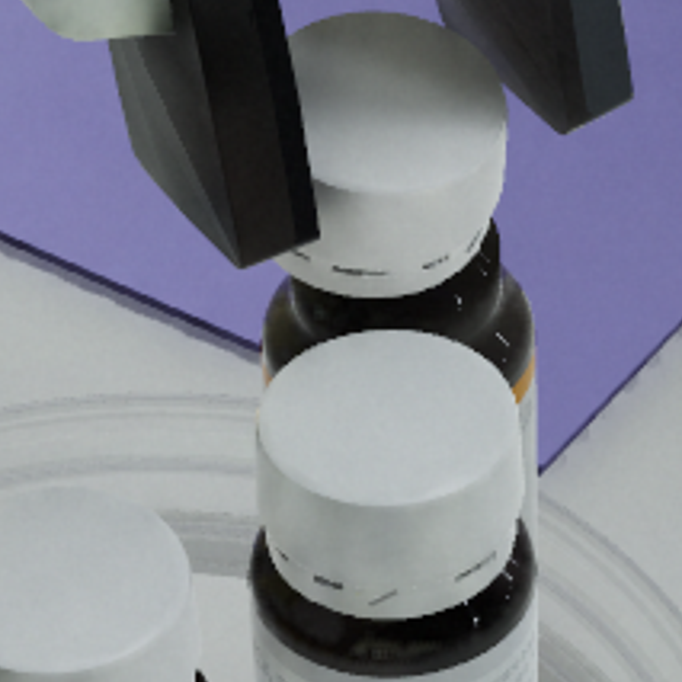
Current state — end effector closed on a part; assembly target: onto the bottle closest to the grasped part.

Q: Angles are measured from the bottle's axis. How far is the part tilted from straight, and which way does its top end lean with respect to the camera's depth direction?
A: 8 degrees, top end toward the camera
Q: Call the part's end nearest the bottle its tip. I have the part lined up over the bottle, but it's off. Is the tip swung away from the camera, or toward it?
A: Away from the camera.
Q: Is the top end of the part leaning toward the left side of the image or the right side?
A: Right side
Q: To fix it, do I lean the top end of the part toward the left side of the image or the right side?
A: Left side
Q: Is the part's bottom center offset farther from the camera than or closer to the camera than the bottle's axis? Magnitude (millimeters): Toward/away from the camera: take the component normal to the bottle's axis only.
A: Closer, 3 mm
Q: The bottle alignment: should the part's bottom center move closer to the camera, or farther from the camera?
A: Farther
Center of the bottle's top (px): [394, 246]
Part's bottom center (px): [367, 207]
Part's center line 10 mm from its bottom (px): [376, 128]
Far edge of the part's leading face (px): [366, 118]
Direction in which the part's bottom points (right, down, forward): [0.04, 0.61, 0.79]
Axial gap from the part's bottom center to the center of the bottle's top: 8 mm
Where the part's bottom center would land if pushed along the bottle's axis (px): [370, 273]
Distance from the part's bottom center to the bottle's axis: 4 mm
